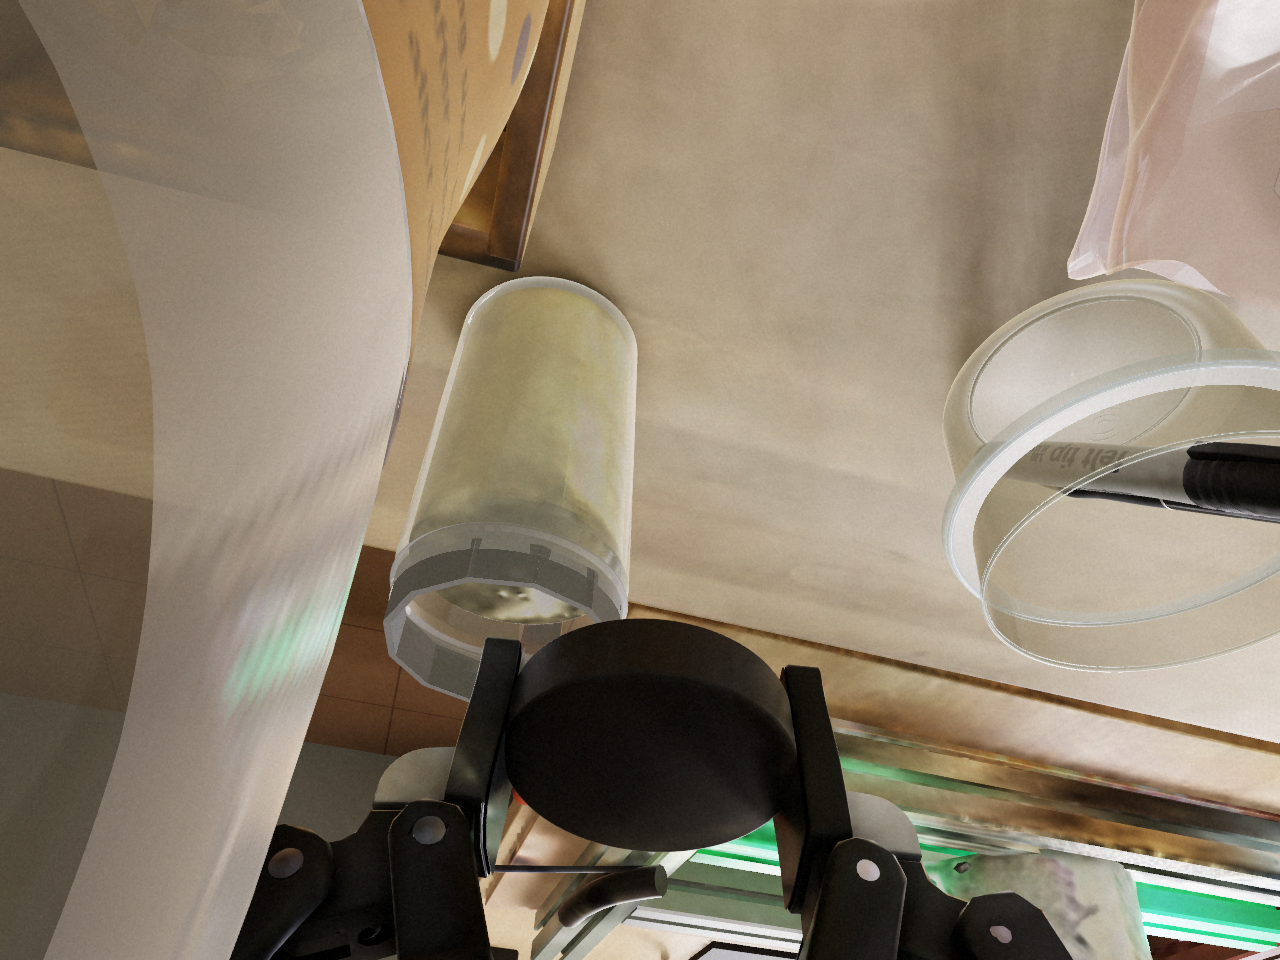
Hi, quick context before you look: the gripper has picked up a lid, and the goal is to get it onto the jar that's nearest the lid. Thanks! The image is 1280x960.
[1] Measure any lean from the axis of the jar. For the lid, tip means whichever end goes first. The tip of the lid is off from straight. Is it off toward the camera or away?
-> away
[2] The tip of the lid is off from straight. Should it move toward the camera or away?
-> toward
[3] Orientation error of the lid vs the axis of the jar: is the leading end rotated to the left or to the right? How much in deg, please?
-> 1° right
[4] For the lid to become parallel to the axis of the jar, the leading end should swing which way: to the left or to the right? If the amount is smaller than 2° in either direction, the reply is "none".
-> none
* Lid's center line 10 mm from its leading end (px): (649, 758)
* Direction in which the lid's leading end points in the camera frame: [0.04, -0.57, 0.82]
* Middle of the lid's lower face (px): (650, 714)
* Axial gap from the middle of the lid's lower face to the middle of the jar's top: 11.1 mm
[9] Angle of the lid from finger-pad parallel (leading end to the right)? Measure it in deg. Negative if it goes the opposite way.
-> 0
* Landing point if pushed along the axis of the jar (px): (652, 663)
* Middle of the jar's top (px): (501, 650)
